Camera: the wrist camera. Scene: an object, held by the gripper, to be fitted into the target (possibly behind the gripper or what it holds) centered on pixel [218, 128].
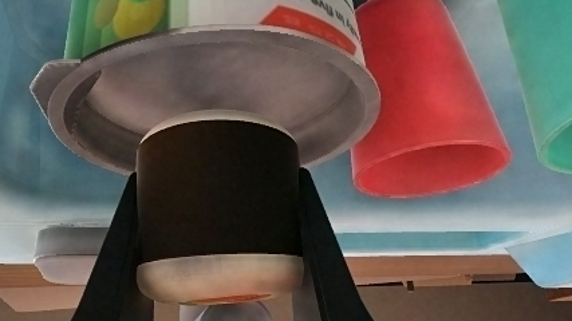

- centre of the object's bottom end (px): (218, 135)
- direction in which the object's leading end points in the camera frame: [-0.06, -0.91, 0.42]
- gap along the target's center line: 0.9 mm
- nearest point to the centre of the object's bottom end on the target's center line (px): (218, 132)
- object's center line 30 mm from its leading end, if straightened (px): (223, 283)
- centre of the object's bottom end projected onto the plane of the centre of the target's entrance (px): (218, 131)
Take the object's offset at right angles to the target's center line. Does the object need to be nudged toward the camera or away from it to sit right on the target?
Toward it
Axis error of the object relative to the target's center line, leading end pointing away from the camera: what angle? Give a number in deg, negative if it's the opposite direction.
-4
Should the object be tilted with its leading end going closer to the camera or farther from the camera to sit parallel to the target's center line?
farther
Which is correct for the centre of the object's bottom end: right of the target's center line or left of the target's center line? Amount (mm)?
left, 0.1 mm
